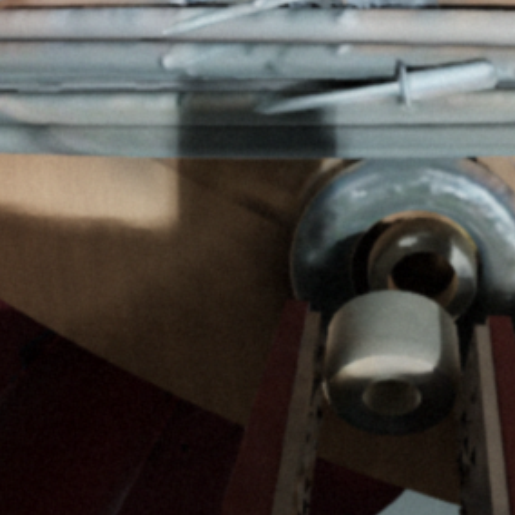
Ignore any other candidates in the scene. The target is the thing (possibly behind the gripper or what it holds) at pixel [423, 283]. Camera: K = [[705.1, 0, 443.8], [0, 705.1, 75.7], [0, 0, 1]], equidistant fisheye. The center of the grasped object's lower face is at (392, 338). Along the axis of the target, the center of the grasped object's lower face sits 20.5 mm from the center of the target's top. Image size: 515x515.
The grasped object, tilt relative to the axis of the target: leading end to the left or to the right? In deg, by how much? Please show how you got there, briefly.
Leading end at (392, 338)
10 mm back along its center line: (391, 380)
If it were straight, that would be at (391, 366)
The difference has a component of 0.2 px to the right
At about 6.17 px/mm, that's 0.2 / 6.17 = 0.0 mm
Its back end leans asin(0.0 / 10) = 0° that way
Final answer: 0°

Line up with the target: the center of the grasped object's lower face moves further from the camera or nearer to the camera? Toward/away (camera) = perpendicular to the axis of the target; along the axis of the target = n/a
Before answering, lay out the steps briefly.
Leading end at (392, 338), target at (423, 283)
Gap along the axis ≈ 20.5 mm
Pushed straight on, it lands at (395, 292)
Its miss has a component of 8.9 px further from the camera
Scale that way ≈ 4.51 px/mm
Offset = 8.9 / 4.51 = 2.0 mm
Final answer: Nearer

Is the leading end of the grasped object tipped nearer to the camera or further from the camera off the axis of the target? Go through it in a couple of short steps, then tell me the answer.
Leading end at (392, 338)
10 mm back along its center line: (391, 380)
If it were straight, that would be at (391, 366)
The difference has a component of 14.9 px further from the camera
At about 5.18 px/mm, that's 14.9 / 5.18 = 2.9 mm
Its back end leans asin(2.9 / 10) = 17° that way, so its leading end points nearer to the camera
Final answer: Nearer

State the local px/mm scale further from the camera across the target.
4.5
